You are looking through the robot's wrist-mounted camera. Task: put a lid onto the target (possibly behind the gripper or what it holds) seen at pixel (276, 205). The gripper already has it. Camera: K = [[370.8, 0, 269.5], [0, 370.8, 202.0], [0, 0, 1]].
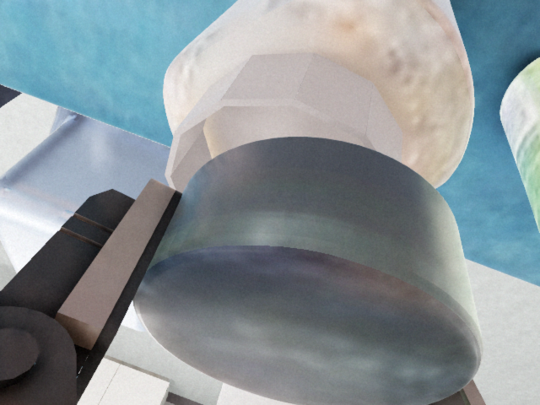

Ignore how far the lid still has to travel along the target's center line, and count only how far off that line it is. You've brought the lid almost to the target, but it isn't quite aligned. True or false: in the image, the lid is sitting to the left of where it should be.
False

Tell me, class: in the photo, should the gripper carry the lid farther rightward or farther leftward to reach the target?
It should carry it farther leftward.

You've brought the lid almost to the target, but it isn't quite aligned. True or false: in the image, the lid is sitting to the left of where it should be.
False

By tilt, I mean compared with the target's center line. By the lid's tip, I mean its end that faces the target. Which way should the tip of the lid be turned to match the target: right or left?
Right

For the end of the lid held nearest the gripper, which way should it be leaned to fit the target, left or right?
left

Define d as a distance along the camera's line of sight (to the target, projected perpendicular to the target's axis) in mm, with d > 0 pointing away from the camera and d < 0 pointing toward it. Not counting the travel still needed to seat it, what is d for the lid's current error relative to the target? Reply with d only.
3.9
